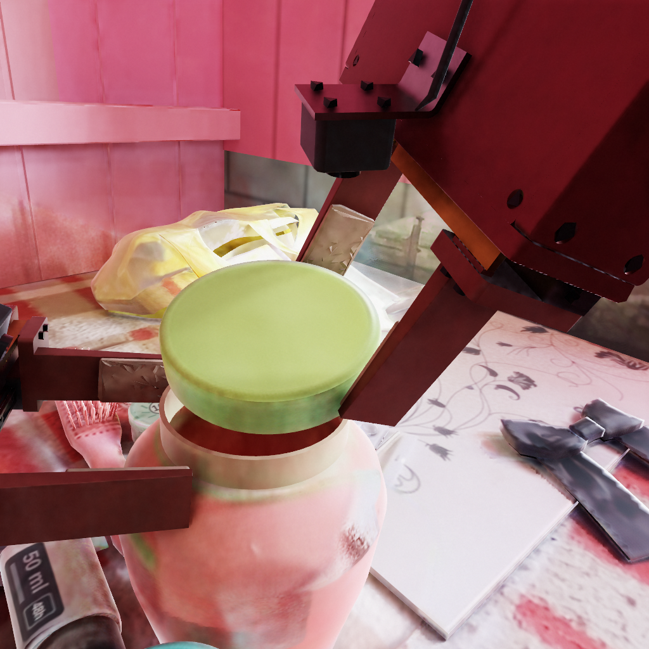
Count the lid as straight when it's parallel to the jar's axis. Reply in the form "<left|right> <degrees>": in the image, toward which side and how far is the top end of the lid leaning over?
left 3

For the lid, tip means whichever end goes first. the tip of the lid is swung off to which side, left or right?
right

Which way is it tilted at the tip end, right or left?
right

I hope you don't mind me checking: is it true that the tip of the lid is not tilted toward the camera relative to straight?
Yes

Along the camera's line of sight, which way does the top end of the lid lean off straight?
Toward the camera

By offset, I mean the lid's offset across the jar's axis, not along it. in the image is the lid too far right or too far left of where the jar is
too far right

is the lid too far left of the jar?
no
